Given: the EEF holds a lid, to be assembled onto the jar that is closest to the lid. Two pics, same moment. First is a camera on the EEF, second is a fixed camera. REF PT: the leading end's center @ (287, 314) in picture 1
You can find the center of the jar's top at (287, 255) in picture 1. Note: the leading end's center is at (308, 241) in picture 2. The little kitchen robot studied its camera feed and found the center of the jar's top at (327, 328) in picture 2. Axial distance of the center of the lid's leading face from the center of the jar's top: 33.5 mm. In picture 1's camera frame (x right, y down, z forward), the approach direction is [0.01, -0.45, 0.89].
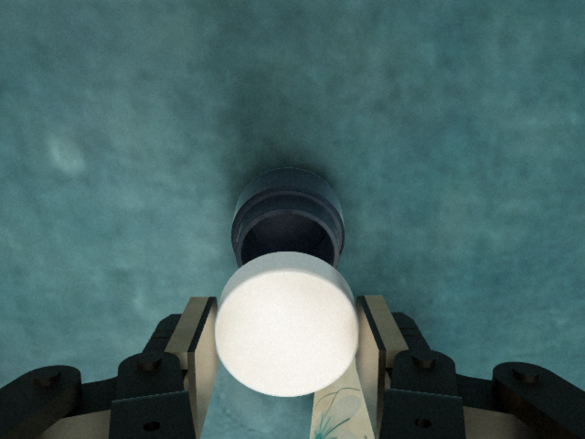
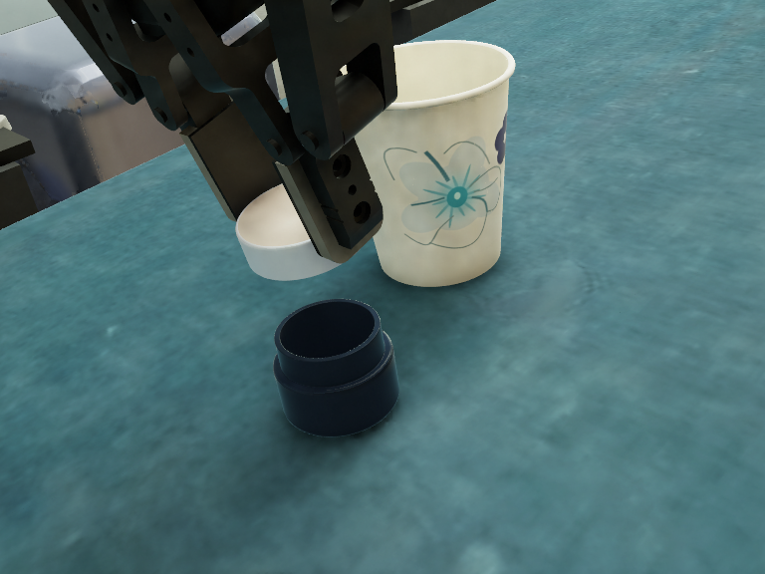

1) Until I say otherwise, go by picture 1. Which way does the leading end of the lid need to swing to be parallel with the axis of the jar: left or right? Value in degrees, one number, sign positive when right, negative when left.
1

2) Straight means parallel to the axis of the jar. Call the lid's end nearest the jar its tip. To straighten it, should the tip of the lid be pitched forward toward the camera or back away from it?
The tip should be pitched forward toward the camera.

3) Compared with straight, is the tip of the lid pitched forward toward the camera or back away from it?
The tip is pitched back away from the camera.
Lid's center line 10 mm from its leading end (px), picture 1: (287, 332)
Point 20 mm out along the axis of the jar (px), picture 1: (286, 287)
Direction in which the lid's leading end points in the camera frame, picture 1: [-0.01, -0.33, 0.94]
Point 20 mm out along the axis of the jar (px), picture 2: (316, 277)
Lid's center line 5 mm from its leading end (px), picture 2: (304, 228)
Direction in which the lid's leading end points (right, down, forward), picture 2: [0.24, 0.78, 0.58]
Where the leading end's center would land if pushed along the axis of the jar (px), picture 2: (326, 327)
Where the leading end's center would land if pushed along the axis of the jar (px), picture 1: (288, 255)

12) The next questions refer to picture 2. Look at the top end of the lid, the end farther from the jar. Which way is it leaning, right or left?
Left

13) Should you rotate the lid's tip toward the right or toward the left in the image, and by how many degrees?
Toward the left, 7°
